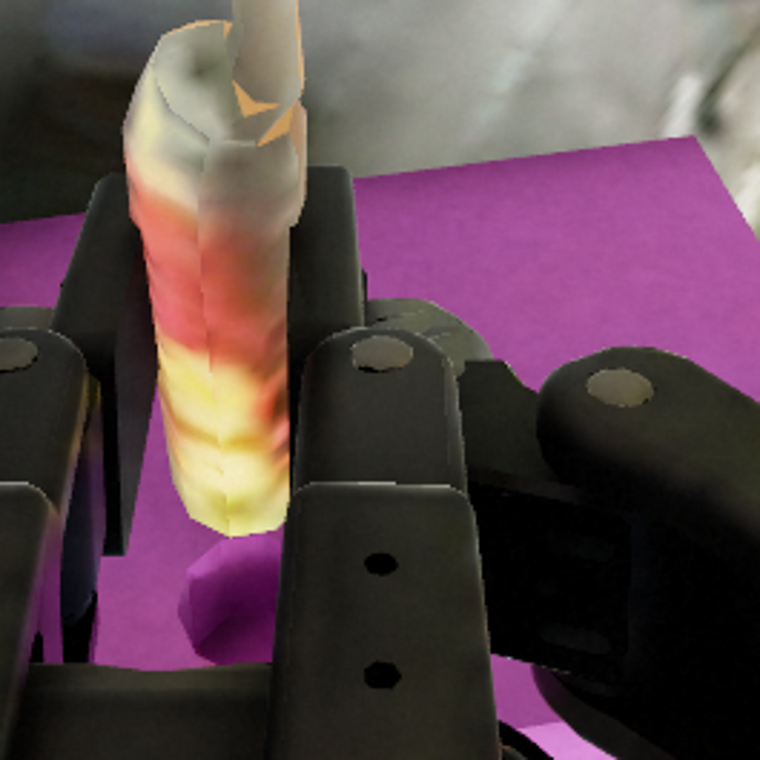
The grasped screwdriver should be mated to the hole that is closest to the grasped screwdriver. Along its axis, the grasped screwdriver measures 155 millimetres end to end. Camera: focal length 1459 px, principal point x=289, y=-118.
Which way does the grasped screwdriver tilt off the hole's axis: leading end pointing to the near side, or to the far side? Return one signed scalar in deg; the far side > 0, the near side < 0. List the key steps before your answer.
Leading end at x=243, y=468
50 mm back along its center line: x=217, y=214
If it were straight, that would be at x=221, y=164
The difference has a component of 46.0 px to the near side
At about 6.34 px/mm, that's 46.0 / 6.34 = 7.3 mm
Its tail end leans asin(7.3 / 50) = 8° that way, so its leading end points to the far side
So: 8
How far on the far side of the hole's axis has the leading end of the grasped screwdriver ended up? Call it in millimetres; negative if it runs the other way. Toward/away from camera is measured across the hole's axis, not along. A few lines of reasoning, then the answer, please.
Leading end at x=243, y=468, hole at x=251, y=601
Gap along the axis ≈ 23.8 mm
Pushed straight in, it lands at x=251, y=586
Its miss has a component of 14.3 px to the far side
Scale that way ≈ 6.87 px/mm
Offset = 14.3 / 6.87 = 2.1 mm
So: 2.1
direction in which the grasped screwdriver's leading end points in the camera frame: [0.04, 0.78, 0.62]
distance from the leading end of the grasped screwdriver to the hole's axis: 2.1 mm
